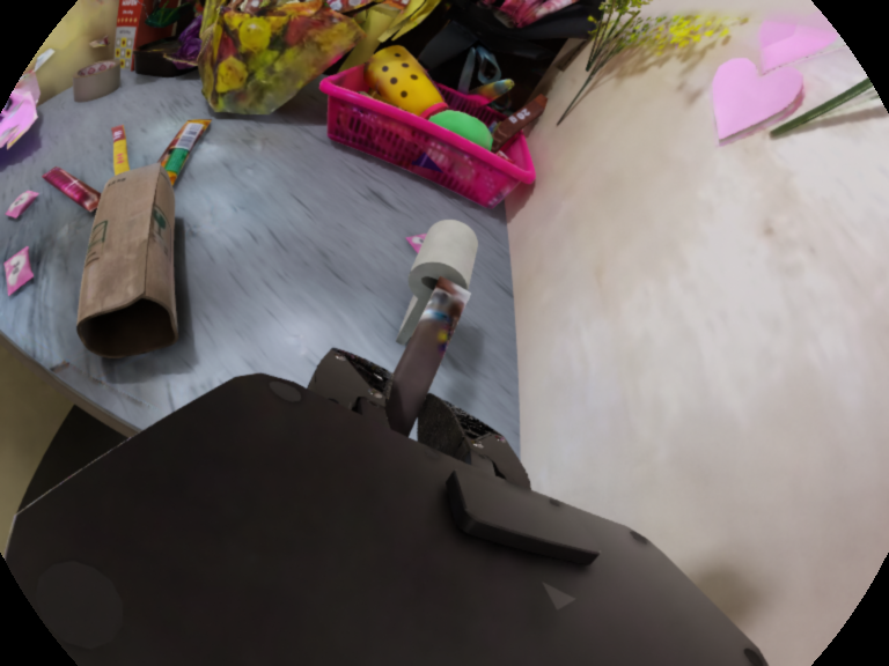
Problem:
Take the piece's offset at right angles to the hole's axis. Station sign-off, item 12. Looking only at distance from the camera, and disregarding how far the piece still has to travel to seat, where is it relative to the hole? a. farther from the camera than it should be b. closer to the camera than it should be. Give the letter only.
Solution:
b

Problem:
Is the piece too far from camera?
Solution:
No

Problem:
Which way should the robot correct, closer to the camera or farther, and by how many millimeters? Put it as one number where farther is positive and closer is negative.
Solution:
+8 mm

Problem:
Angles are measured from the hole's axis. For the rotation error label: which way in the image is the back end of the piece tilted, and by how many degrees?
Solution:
Left, 8°

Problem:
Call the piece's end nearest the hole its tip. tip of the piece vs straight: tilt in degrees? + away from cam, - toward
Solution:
-12°

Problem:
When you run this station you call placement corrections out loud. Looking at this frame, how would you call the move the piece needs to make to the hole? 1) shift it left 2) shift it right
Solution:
1
